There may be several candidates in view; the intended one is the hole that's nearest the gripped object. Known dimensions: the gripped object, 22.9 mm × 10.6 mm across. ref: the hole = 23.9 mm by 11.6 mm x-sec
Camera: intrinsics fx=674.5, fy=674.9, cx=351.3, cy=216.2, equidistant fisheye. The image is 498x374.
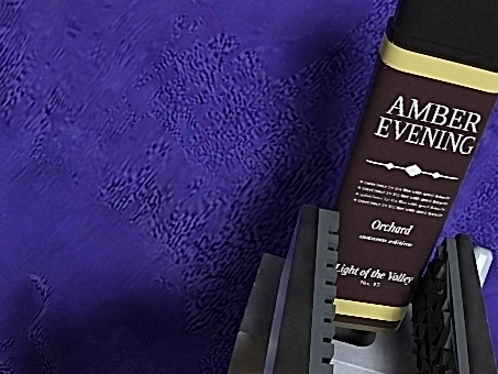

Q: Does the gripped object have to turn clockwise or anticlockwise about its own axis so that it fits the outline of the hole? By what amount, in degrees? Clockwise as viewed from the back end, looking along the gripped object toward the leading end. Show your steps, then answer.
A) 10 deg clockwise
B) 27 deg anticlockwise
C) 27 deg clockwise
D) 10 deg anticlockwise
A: Across its leading end, its midline runs from [301, 306] to [397, 320]
Matched to the hole, that would run from [301, 300] to [397, 326]
So it's rolled about 10° anticlockwise
Answer: A
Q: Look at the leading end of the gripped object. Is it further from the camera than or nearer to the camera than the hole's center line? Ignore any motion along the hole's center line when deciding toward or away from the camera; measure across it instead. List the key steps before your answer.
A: Leading end at [350, 314], hole at [327, 316]
Gap along the axis ≈ 2.1 mm
Pushed straight in, it lands at [347, 319]
Its miss has a component of 6.0 px further from the camera
Scale that way ≈ 3.28 px/mm
Offset = 6.0 / 3.28 = 1.8 mm
Answer: further
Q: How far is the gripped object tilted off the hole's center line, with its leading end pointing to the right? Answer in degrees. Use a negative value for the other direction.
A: 3
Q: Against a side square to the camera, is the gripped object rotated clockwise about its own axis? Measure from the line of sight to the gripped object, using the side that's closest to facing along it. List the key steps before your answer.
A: Across its leading end, its midline runs from [301, 306] to [397, 320]
Square to the camera, that would run from [303, 296] to [396, 331]
So it's rolled about 18° anticlockwise
Answer: no
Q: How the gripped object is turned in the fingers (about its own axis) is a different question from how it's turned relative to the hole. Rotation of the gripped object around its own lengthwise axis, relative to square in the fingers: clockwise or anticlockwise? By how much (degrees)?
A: 2 deg anticlockwise
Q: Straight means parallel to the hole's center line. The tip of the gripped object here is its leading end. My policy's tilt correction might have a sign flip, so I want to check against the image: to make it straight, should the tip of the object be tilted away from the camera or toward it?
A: The tip should be tilted away from the camera.
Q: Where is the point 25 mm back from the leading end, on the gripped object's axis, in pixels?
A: [381, 230]
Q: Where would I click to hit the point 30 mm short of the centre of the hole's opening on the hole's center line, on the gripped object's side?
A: [365, 226]
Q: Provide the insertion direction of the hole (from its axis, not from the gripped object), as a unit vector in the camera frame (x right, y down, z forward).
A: [-0.28, 0.70, 0.65]
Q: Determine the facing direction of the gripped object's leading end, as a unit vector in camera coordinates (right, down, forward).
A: [-0.26, 0.78, 0.57]
